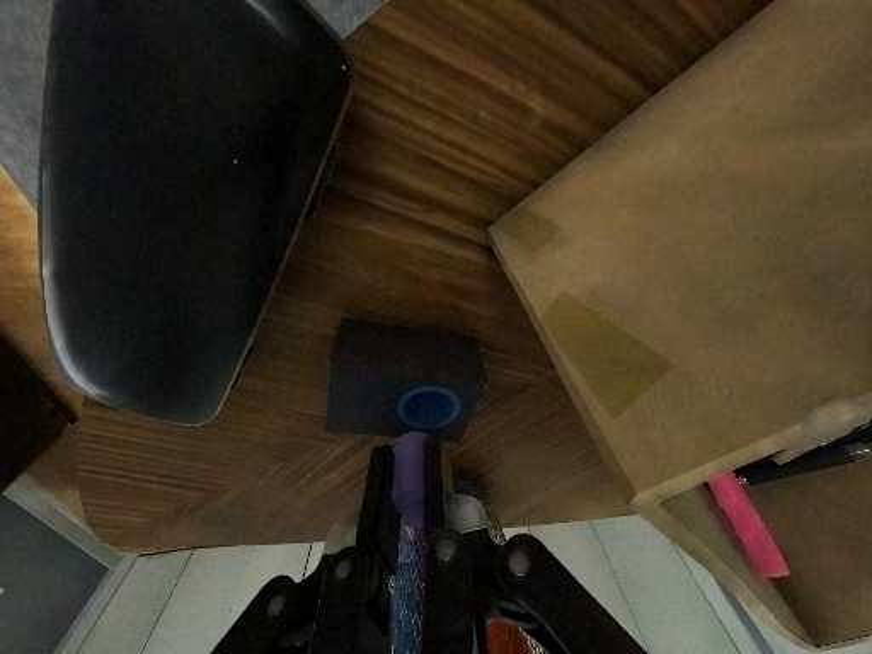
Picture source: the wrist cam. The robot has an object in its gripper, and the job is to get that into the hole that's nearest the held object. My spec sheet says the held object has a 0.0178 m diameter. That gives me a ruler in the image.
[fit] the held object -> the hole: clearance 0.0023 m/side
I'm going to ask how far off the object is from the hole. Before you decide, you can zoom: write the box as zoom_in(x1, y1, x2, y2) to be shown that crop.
zoom_in(320, 350, 520, 550)
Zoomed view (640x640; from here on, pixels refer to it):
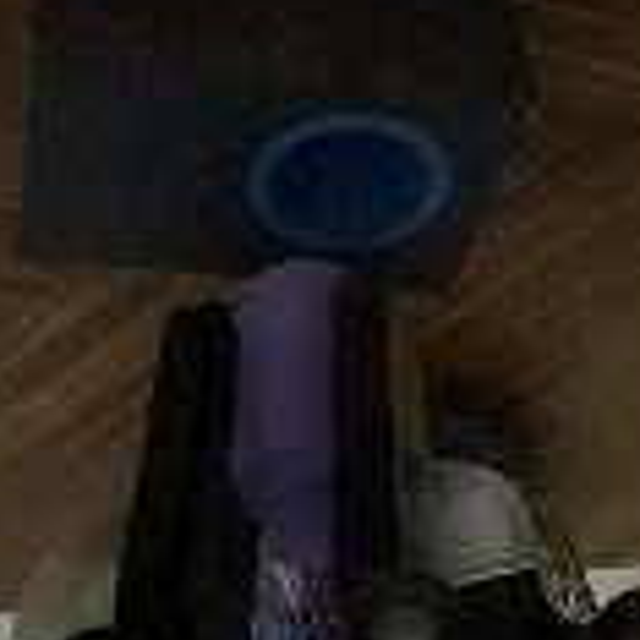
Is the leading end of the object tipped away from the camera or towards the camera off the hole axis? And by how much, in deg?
Away, 3°
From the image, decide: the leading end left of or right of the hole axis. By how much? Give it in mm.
Left, 6.4 mm
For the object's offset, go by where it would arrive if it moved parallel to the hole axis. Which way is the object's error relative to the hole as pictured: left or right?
Left
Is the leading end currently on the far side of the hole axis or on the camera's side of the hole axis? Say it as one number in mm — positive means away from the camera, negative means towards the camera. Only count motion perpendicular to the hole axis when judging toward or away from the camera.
11.9
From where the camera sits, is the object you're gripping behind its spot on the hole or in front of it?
Behind
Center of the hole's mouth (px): (348, 186)
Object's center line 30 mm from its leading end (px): (303, 523)
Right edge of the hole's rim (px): (430, 181)
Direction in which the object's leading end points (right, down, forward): [-0.04, -0.54, 0.84]
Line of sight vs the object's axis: 52°
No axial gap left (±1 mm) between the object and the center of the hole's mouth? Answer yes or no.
No
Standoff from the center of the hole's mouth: 8.6 mm
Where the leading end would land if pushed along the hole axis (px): (304, 244)
